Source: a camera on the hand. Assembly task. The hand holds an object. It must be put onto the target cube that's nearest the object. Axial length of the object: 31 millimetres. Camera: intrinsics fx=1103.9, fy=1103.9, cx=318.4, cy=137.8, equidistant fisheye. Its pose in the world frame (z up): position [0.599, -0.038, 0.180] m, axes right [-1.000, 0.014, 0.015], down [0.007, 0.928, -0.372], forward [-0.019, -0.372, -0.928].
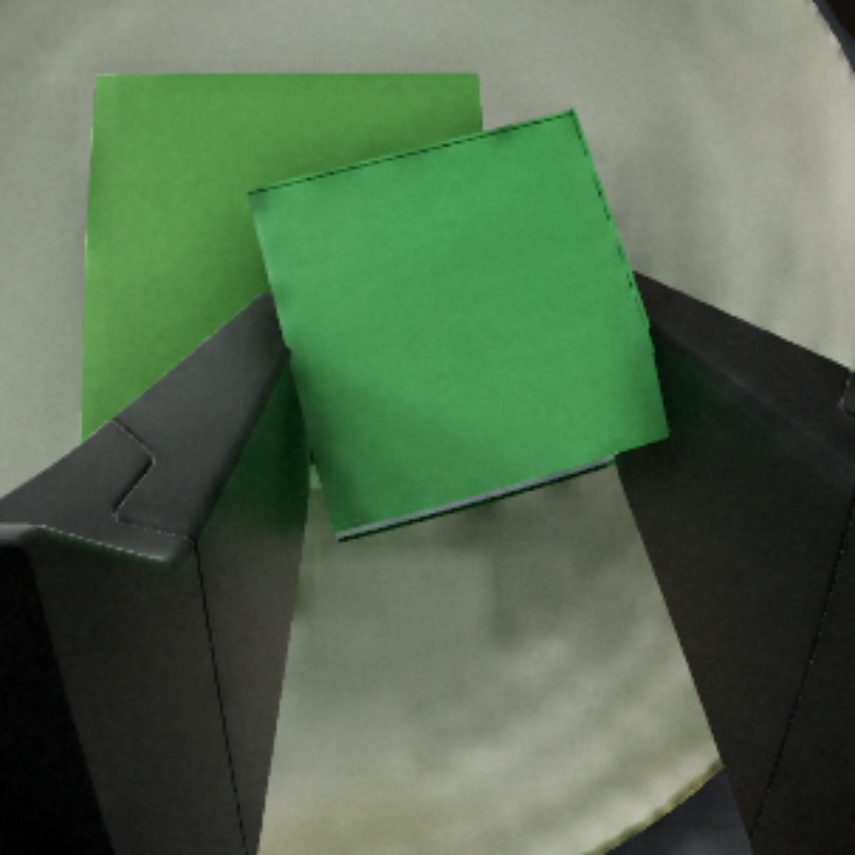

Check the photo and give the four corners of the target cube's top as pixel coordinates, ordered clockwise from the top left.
[95, 72], [480, 69], [504, 459], [75, 463]
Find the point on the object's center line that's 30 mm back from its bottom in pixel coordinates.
[464, 311]
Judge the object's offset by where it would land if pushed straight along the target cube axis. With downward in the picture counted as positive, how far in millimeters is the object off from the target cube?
+15.0 mm
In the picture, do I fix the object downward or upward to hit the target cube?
Fix it upward in the picture.
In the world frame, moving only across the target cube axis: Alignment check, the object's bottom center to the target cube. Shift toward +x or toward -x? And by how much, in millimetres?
+x, 16.8 mm
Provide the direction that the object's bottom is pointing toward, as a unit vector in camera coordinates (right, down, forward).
[0.03, 0.38, 0.92]
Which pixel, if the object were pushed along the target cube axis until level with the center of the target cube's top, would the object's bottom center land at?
[433, 382]
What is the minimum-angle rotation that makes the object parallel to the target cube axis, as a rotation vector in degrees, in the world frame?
[-1, -3, 0]
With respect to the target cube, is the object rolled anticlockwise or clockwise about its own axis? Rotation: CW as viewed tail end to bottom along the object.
anticlockwise
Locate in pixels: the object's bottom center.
[439, 374]
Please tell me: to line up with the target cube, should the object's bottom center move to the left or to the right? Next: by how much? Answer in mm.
left, 17.0 mm
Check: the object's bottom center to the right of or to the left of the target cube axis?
right
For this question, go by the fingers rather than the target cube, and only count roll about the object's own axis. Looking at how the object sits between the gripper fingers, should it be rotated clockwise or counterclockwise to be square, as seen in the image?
Clockwise
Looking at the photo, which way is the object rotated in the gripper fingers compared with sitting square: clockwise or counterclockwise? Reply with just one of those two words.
counterclockwise
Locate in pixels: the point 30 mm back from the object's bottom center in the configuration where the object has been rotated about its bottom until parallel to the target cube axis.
[480, 315]
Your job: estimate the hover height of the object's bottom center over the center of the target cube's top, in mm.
5.4 mm
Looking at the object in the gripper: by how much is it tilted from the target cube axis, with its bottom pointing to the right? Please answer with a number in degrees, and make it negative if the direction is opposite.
2.8
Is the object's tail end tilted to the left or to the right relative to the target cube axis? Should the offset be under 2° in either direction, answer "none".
left
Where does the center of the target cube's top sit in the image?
[288, 258]
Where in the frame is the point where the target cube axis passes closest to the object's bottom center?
[287, 245]
